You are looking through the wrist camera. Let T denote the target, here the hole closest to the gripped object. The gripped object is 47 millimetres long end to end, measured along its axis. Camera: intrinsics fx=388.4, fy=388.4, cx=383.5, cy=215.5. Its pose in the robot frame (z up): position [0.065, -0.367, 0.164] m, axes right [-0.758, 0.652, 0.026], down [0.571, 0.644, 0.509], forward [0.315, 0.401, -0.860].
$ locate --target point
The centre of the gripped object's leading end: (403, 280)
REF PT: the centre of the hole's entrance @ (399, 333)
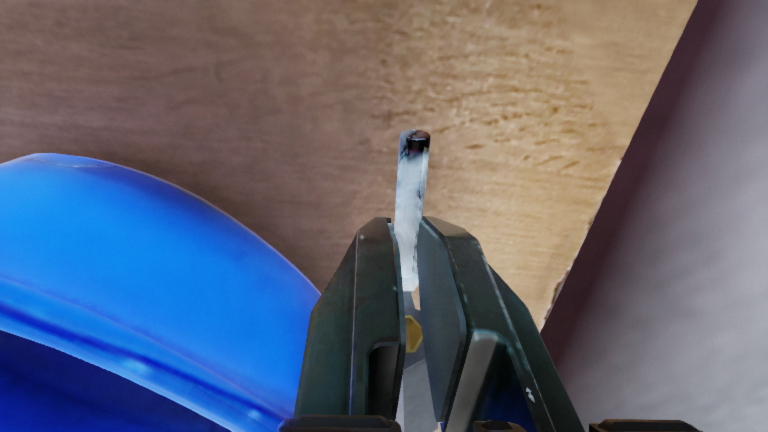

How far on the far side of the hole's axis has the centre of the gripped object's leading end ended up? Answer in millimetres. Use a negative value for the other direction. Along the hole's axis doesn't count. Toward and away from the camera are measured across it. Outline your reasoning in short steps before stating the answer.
Leading end at (403, 280), hole at (399, 333)
Gap along the axis ≈ 22.5 mm
Pushed straight in, it lands at (404, 332)
Its miss has a component of 0.9 px further from the camera
Scale that way ≈ 2.3 px/mm
Offset = 0.9 / 2.3 = 0.4 mm
Answer: 0.4
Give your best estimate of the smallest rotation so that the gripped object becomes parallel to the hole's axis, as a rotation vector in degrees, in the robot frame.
[1, -1, 5]
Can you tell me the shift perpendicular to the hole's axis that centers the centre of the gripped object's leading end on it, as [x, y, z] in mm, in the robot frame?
[1.3, -1.0, 0.3]
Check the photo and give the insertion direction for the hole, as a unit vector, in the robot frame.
[0.62, 0.79, 0.00]
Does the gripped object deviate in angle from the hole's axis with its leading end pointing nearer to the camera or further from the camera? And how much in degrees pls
Further, 1 degree
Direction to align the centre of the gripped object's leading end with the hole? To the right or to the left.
Left
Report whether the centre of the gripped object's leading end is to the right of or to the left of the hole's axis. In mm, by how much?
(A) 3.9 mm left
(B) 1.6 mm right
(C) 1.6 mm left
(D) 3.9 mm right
B
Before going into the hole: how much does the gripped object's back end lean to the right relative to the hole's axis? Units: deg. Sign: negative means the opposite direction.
5
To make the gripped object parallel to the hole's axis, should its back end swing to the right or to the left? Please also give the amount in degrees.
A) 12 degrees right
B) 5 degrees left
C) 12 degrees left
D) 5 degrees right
B
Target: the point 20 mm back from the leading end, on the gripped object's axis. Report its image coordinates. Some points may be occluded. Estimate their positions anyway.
(407, 225)
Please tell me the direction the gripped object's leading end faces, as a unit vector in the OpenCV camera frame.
[-0.04, 0.85, 0.53]
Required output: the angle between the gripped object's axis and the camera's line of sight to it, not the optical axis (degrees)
49 degrees
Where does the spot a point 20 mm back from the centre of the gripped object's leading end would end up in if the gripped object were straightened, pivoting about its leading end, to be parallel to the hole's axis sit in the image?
(402, 224)
